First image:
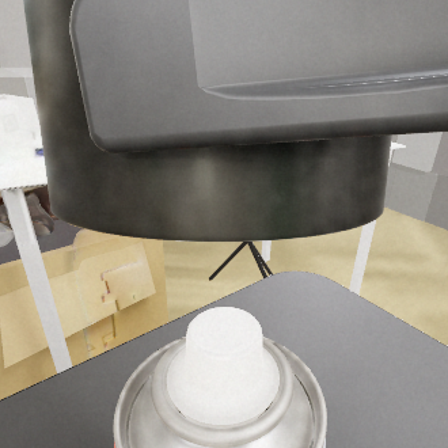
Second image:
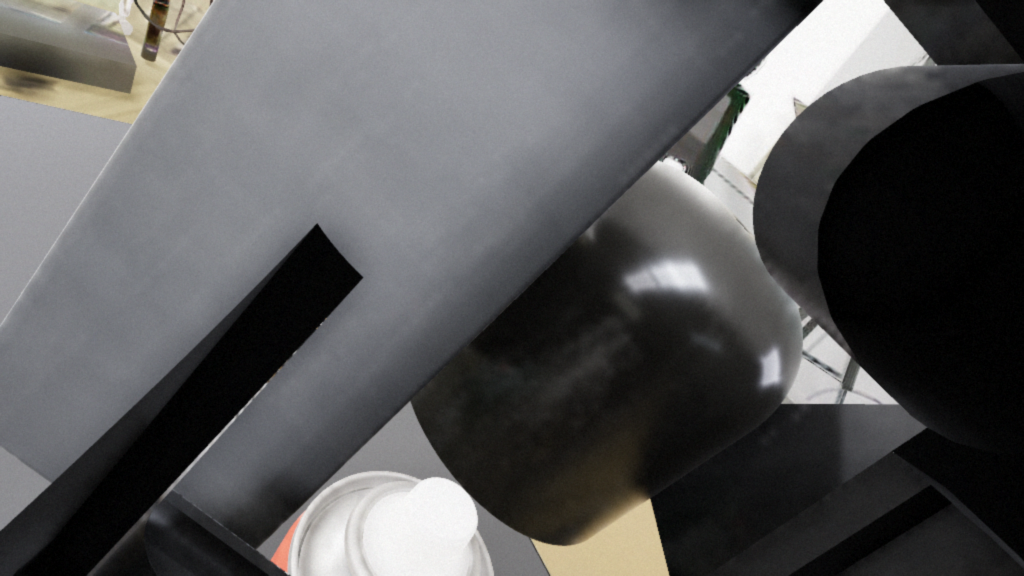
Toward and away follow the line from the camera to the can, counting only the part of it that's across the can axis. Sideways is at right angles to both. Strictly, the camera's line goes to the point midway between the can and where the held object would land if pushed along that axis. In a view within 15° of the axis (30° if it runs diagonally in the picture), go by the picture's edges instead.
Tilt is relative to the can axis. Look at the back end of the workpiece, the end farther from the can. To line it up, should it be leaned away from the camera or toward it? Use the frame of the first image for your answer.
Toward it
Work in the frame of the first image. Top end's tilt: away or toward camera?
away
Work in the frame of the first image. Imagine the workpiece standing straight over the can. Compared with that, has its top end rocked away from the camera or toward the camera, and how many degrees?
Away from the camera, 12 degrees.
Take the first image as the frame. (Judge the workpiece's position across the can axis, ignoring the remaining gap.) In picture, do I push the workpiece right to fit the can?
Yes
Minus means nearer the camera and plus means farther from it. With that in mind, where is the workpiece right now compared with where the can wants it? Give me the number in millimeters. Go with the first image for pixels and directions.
-1.3 mm
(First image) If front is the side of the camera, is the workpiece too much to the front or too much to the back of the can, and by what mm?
Too much to the front, 1.3 mm.
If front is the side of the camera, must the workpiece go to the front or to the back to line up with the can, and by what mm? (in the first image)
To the back, 1.3 mm.
